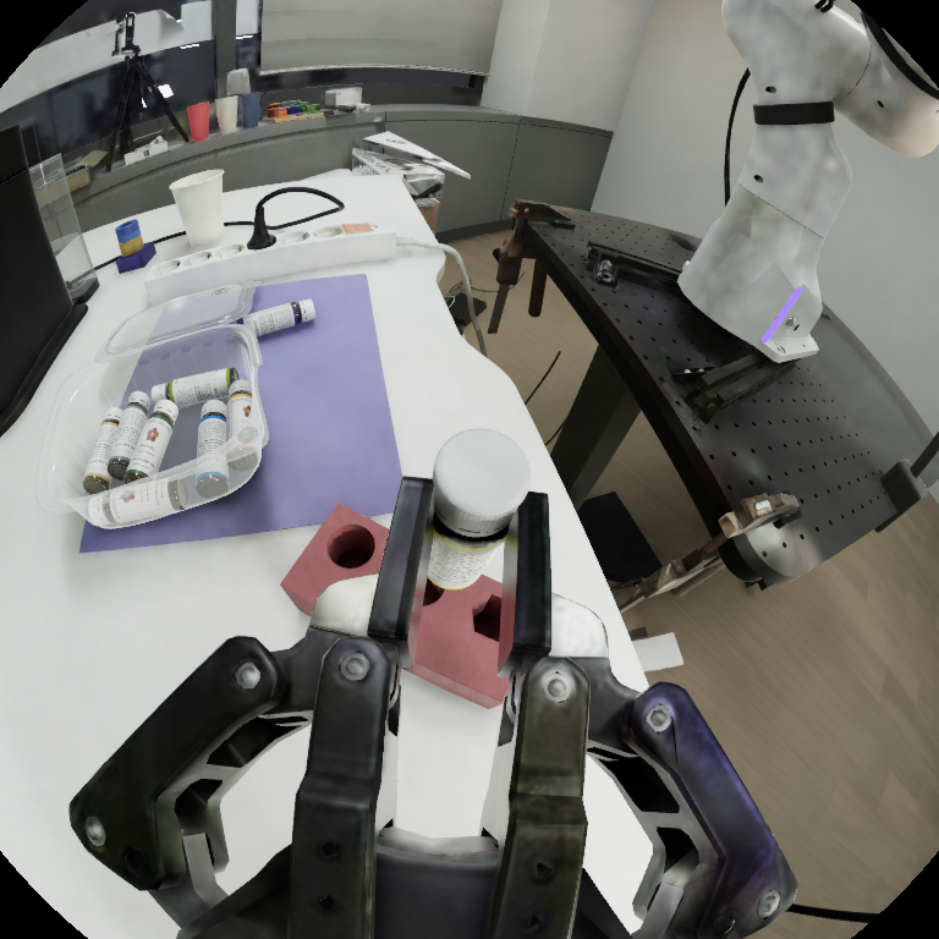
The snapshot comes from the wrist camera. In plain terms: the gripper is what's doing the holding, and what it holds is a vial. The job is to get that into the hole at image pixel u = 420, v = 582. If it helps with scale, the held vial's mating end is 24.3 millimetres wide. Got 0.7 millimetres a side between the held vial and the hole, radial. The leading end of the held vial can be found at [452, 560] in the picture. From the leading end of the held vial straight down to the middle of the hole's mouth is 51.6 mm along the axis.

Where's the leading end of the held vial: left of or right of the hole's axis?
right
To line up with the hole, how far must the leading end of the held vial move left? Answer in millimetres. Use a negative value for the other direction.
12.1
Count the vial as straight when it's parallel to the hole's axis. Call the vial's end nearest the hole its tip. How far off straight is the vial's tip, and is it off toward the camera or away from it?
10.1°, away from the camera
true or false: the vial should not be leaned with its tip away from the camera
true
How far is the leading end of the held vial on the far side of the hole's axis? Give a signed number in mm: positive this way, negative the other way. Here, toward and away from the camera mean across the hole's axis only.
-8.8
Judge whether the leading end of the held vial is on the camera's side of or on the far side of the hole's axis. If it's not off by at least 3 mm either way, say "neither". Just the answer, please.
camera's side
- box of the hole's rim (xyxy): [394, 558, 445, 606]
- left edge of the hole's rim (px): [395, 577]
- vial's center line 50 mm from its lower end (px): [467, 517]
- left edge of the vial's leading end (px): [421, 555]
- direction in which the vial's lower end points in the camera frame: [-0.12, 0.44, 0.89]
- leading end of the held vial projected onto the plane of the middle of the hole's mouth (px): [441, 602]
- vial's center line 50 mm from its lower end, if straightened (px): [470, 488]
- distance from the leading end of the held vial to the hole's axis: 15.0 mm
